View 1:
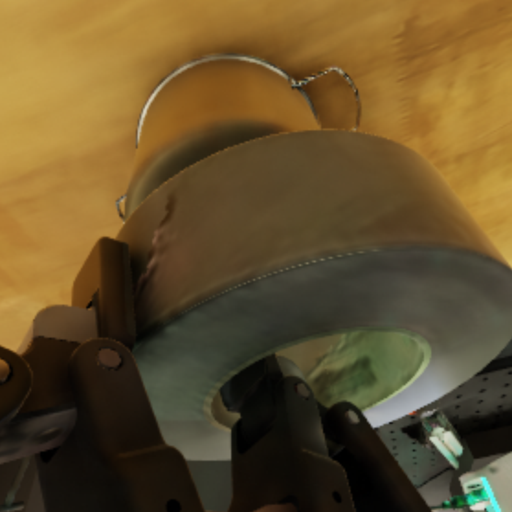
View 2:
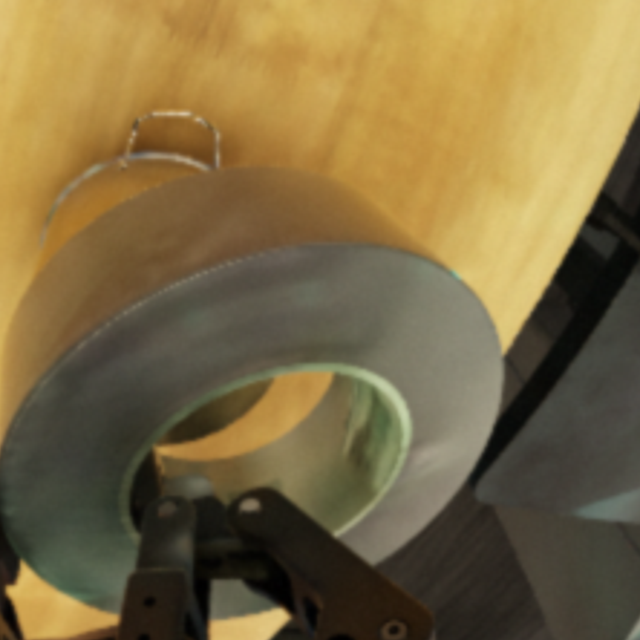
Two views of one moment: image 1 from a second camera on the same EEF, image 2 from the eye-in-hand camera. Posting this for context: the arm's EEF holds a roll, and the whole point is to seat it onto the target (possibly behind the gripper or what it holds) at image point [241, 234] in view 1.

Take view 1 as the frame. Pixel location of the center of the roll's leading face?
(287, 288)

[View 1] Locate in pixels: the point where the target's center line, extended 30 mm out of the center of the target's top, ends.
(247, 285)

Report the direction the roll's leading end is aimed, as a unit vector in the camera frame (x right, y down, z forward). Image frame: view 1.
[-0.22, -0.79, 0.57]

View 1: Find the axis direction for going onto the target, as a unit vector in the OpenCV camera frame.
[-0.13, -0.72, 0.68]

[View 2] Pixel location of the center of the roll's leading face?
(228, 376)

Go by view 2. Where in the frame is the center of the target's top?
(151, 354)

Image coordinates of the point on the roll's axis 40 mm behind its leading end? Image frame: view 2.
(265, 466)

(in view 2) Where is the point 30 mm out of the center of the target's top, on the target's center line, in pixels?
(151, 413)

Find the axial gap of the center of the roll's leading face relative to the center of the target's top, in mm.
16.2 mm

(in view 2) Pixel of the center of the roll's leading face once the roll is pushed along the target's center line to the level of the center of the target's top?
(223, 346)

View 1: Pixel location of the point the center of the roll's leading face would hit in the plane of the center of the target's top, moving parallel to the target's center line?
(282, 262)

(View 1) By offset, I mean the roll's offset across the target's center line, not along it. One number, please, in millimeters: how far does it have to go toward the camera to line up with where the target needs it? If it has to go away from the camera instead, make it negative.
+18.7 mm

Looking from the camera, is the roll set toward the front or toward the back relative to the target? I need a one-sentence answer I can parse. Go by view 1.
It is set toward the back.

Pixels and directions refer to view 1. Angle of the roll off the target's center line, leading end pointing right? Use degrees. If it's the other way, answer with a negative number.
-4

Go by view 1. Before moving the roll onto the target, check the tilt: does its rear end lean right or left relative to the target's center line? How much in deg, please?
right, 4°

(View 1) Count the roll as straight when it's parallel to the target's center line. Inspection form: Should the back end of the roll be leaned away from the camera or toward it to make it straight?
The back end should be leaned 8° toward the camera.

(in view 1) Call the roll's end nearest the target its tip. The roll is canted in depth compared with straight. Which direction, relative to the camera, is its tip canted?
Toward the camera
